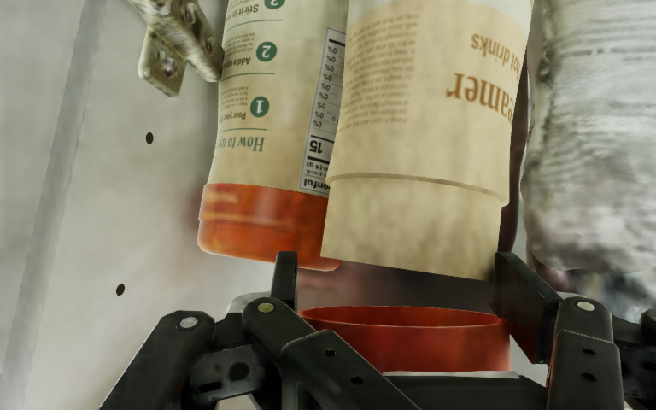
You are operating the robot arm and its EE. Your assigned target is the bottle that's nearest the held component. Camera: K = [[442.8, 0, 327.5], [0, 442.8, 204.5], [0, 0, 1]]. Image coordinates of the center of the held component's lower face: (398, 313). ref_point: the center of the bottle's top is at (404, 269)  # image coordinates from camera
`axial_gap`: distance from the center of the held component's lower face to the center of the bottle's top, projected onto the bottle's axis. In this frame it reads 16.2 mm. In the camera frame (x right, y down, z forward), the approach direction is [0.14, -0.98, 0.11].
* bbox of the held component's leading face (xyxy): [295, 305, 508, 327]
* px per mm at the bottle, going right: 2.5
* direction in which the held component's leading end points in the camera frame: [0.02, -0.99, 0.14]
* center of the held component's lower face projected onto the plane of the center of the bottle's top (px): (403, 269)
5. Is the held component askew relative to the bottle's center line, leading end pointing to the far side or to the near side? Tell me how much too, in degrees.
0°
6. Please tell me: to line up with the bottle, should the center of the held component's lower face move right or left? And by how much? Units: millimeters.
0.5 mm right
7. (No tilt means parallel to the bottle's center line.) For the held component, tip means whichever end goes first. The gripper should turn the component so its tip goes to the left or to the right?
So the tip goes to the right.
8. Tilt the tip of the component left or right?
Right
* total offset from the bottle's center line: 17.2 mm
